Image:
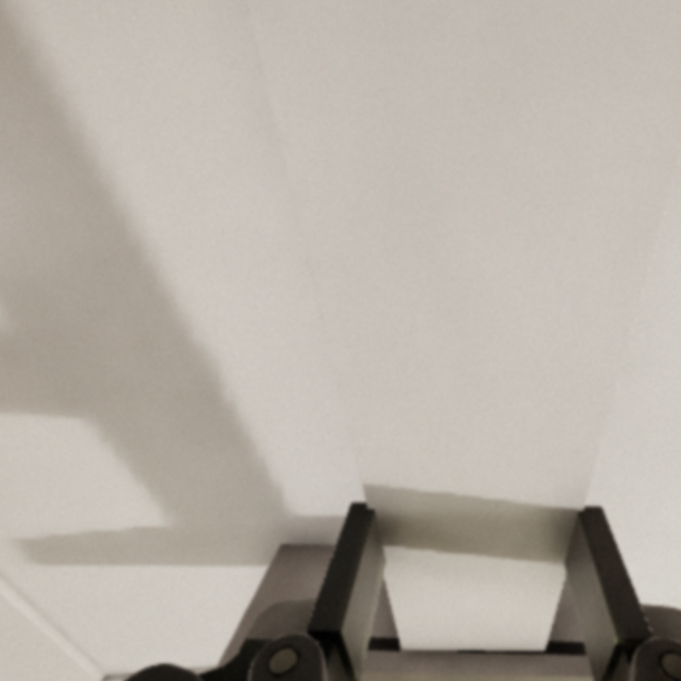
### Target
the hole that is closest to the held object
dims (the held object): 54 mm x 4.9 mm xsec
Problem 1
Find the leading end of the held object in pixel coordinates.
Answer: [473, 644]

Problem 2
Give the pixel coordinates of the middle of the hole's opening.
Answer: [529, 647]

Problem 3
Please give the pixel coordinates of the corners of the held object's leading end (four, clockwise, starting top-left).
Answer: [403, 637], [543, 638], [544, 650], [401, 649]

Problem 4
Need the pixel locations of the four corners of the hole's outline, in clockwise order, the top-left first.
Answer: [457, 639], [599, 642], [603, 655], [457, 652]

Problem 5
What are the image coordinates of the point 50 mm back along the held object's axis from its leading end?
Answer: [474, 564]

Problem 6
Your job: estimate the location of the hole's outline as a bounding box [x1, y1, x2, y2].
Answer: [457, 639, 603, 655]

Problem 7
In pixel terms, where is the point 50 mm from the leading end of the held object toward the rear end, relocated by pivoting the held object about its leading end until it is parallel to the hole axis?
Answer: [476, 554]

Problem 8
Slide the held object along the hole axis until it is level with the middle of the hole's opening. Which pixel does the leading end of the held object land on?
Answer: [472, 645]

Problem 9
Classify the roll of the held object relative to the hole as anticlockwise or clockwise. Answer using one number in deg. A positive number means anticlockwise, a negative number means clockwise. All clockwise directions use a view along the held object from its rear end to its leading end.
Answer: 0

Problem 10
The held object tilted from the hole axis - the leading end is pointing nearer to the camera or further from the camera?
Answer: Further

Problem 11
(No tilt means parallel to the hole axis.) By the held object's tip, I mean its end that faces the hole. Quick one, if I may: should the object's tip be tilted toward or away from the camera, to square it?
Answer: Toward
